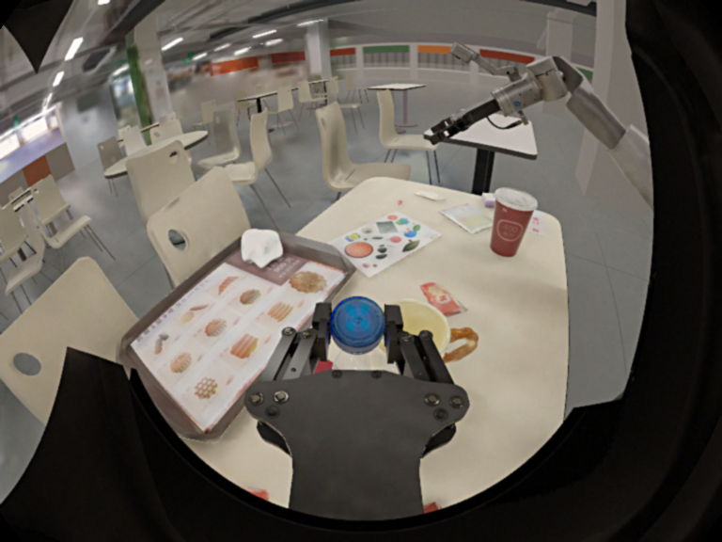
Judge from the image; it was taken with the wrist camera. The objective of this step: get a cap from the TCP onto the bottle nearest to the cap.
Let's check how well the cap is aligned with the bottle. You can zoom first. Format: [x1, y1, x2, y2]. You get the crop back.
[300, 260, 420, 380]
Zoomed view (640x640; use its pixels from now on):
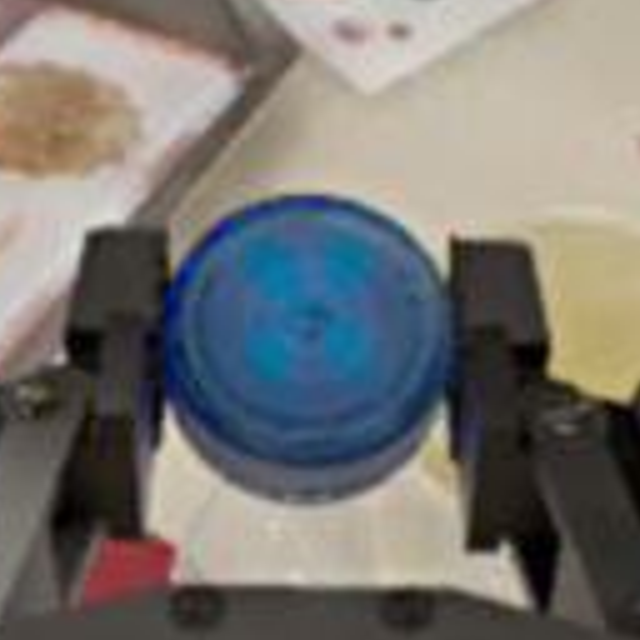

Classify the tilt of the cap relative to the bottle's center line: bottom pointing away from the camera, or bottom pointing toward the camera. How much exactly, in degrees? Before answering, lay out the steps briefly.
Bottom at [304, 374]
10 mm back along its center line: [307, 343]
If it were straight, that would be at [300, 316]
The difference has a component of 23.8 px toward the camera
At about 6.99 px/mm, that's 23.8 / 6.99 = 3.4 mm
Its back end leans asin(3.4 / 10) = 20° that way, so its bottom points away from the camera
Final answer: 20° away

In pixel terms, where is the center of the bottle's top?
[392, 428]

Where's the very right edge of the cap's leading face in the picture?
[442, 370]

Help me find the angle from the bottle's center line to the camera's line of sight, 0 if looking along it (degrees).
37

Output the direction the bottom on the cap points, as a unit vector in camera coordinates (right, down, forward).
[-0.04, 0.51, 0.86]

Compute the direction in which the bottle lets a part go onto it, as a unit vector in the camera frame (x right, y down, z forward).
[0.04, 0.77, 0.64]

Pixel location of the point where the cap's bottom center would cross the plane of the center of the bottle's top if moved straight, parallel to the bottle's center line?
[310, 438]

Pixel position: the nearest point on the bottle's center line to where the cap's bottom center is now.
[391, 363]
